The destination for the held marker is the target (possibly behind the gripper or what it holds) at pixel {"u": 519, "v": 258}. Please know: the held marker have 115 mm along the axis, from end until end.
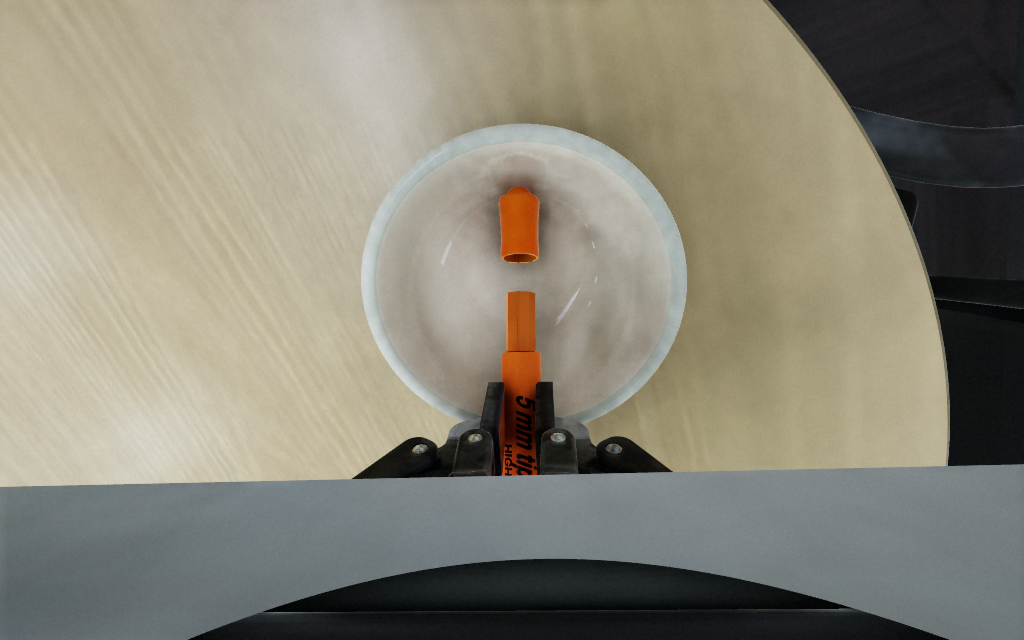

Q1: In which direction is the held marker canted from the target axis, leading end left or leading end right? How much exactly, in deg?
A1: 0°

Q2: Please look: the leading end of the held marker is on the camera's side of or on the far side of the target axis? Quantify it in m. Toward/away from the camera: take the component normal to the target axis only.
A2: Far side, 0.0019 m

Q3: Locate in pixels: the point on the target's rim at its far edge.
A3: (519, 262)

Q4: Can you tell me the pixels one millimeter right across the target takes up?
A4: 2.2

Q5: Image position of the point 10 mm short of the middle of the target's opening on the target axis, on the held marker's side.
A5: (520, 279)

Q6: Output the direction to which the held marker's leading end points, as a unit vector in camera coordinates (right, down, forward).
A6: [0.00, -0.99, 0.13]

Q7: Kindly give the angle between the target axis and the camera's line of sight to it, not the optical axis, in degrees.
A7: 75°

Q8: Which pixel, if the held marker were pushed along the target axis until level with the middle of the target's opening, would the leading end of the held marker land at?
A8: (520, 259)

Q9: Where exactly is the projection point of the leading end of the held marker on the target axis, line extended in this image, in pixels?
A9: (520, 293)

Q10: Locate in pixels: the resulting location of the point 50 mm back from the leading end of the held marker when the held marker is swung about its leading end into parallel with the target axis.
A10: (521, 405)
